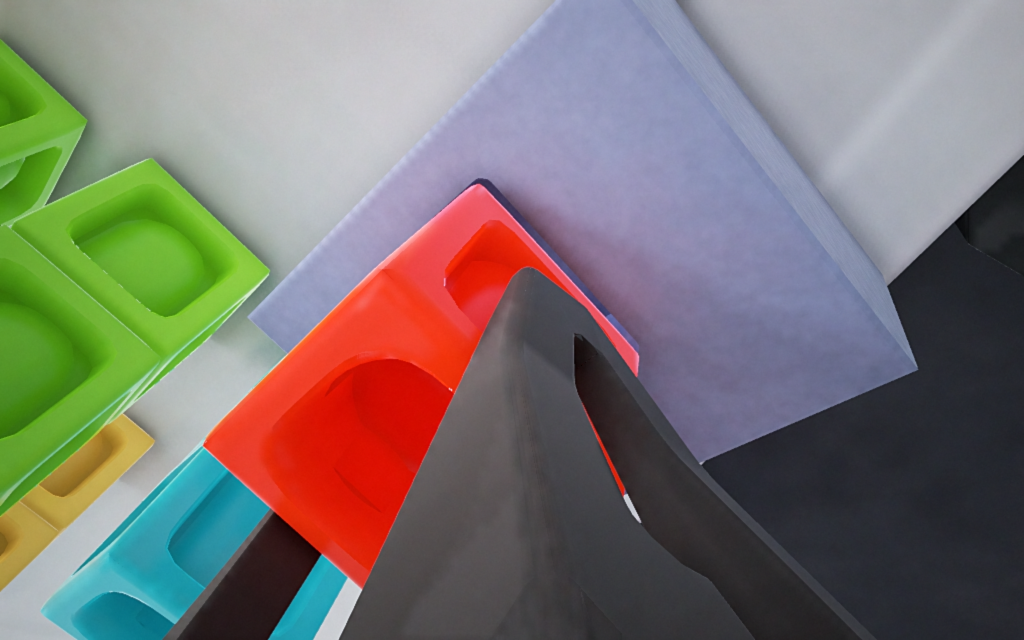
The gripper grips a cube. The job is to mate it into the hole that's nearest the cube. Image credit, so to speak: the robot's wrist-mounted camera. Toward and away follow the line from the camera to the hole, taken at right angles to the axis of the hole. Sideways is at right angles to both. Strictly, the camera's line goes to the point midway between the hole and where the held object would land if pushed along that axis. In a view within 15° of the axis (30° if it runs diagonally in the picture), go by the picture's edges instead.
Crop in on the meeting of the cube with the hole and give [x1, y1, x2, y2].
[200, 0, 780, 580]
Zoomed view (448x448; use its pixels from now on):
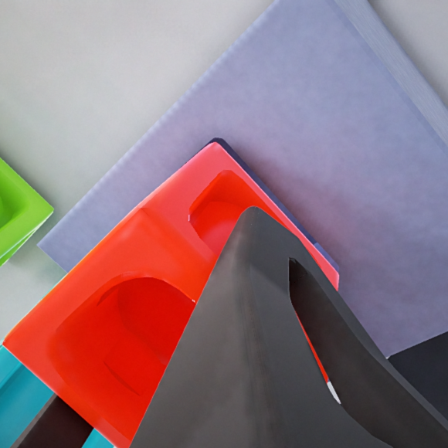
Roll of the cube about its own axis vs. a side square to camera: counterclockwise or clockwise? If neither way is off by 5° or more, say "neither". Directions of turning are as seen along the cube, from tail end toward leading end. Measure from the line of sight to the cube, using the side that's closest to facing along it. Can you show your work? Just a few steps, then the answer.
Across its leading end, its midline runs from [155, 196] to [276, 320]
Square to the camera, that would run from [142, 215] to [292, 304]
So it's rolled about 17° clockwise
So: Clockwise
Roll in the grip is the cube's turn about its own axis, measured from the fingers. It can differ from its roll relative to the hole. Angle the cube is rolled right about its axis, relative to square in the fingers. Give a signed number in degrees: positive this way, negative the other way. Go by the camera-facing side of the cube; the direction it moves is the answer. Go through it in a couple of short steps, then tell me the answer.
Across its leading end, its midline runs from [155, 196] to [276, 320]
Square in the fingers, that would run from [155, 196] to [276, 320]
So it's rolled about 0°
So: 0
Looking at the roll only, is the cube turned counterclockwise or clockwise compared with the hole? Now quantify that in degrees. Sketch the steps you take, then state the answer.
Across its leading end, its midline runs from [155, 196] to [276, 320]
Matched to the hole, that would run from [157, 194] to [274, 322]
So it's rolled about 2° counterclockwise
So: 2° counterclockwise
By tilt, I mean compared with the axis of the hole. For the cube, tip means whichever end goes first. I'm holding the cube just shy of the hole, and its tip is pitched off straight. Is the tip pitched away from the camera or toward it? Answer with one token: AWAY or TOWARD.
AWAY
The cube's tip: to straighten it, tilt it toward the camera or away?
Toward, by 8°.
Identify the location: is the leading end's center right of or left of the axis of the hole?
Right
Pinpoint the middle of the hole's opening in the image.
[220, 250]
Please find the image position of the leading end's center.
[217, 260]
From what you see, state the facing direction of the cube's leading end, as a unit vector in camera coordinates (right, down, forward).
[0.22, -0.42, 0.88]
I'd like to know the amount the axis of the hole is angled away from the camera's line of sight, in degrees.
38
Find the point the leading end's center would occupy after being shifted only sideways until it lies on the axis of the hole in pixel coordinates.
[211, 265]
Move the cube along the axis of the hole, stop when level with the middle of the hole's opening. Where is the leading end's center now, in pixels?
[225, 245]
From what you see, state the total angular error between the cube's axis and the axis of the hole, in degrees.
8
